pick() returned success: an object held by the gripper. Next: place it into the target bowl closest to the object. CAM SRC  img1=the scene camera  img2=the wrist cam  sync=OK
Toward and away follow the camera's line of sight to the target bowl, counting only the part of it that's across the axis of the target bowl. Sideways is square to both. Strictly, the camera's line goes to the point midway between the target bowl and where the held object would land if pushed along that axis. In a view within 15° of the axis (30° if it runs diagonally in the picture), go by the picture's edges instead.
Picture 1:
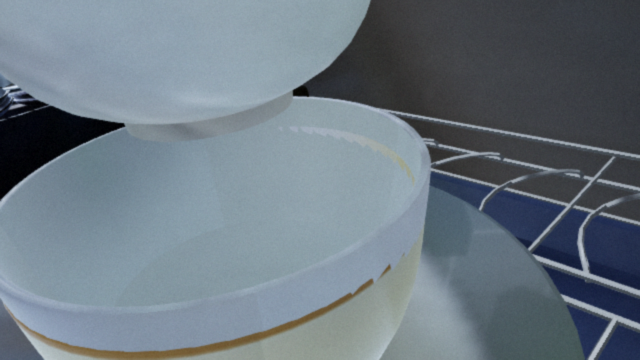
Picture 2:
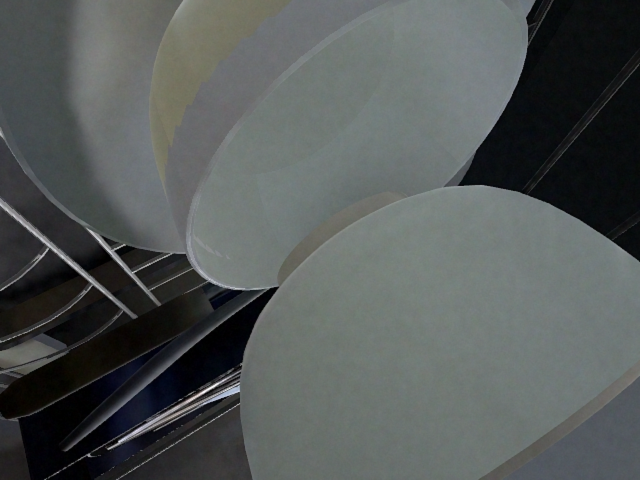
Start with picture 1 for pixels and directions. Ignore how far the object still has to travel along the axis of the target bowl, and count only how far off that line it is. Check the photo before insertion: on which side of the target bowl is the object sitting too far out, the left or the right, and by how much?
The right, 2.7 mm
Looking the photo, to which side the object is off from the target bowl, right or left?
Right
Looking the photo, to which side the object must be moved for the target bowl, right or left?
Left
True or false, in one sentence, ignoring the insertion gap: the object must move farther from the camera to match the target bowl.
False, it must not move farther from the camera.
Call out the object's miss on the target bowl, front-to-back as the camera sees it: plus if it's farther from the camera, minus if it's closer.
+20.5 mm
